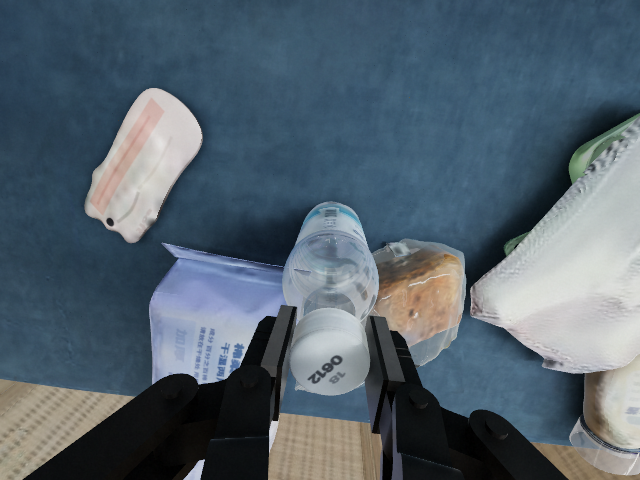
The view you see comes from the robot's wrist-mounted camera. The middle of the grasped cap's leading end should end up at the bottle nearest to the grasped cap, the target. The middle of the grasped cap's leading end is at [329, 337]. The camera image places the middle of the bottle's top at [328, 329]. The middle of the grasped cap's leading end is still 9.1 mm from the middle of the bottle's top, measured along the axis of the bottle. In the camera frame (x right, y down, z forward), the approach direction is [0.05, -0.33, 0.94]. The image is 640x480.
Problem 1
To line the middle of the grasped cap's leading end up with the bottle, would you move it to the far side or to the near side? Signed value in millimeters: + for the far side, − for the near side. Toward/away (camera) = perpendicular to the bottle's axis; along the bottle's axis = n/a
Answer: 2.3
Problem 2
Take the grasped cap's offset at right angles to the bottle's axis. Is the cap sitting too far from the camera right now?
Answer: No
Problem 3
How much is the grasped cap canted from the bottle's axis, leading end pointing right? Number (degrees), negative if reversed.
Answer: 0
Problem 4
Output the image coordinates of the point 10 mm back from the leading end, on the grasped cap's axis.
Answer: [329, 354]
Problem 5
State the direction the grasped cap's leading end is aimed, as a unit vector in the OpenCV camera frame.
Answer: [0.04, -0.32, 0.95]
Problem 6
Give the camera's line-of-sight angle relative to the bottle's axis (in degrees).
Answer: 36
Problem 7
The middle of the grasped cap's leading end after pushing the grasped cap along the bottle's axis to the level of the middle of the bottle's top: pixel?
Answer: [329, 324]
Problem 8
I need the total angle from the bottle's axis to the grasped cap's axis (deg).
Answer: 1
